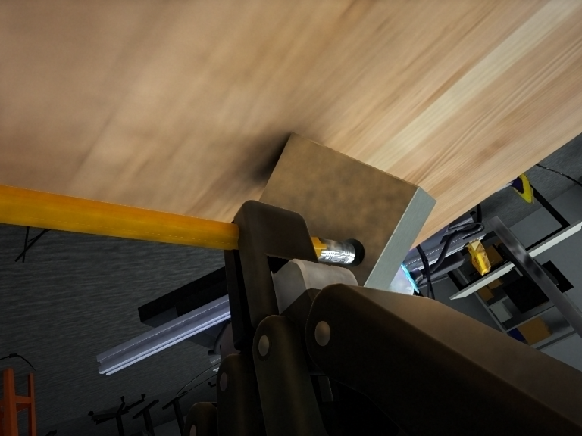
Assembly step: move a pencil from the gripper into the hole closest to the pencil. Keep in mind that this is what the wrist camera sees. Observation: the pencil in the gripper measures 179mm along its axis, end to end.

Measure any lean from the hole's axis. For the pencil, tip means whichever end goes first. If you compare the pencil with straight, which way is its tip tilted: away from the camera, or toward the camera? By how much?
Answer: Toward the camera, 19 degrees

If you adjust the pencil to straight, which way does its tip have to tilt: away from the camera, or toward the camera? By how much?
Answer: Away from the camera, 19 degrees
